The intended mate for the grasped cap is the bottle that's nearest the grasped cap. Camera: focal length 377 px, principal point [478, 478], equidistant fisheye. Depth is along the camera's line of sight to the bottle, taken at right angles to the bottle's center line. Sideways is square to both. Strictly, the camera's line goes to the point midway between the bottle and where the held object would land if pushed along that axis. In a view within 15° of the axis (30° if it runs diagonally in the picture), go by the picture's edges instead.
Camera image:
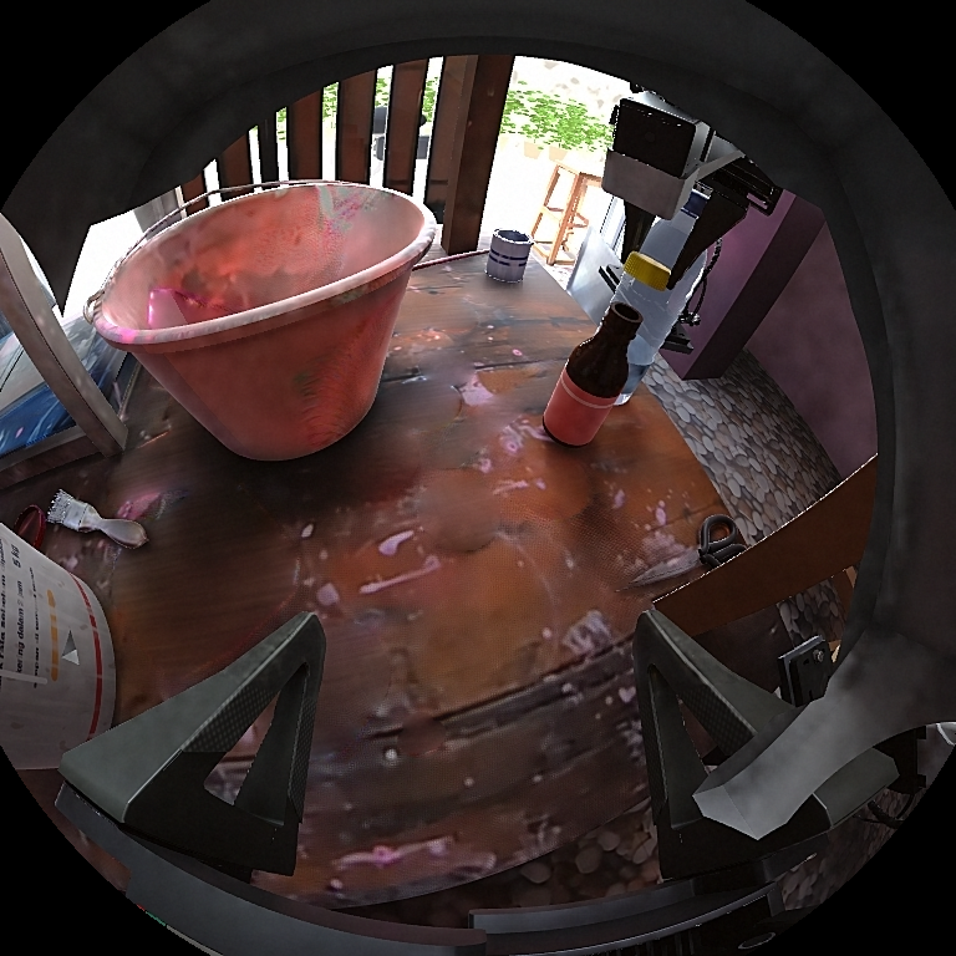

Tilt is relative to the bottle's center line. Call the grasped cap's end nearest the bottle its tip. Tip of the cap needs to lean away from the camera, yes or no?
Yes
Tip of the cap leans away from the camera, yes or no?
No
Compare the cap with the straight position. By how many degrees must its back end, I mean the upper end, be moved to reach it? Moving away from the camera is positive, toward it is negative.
-10.0°
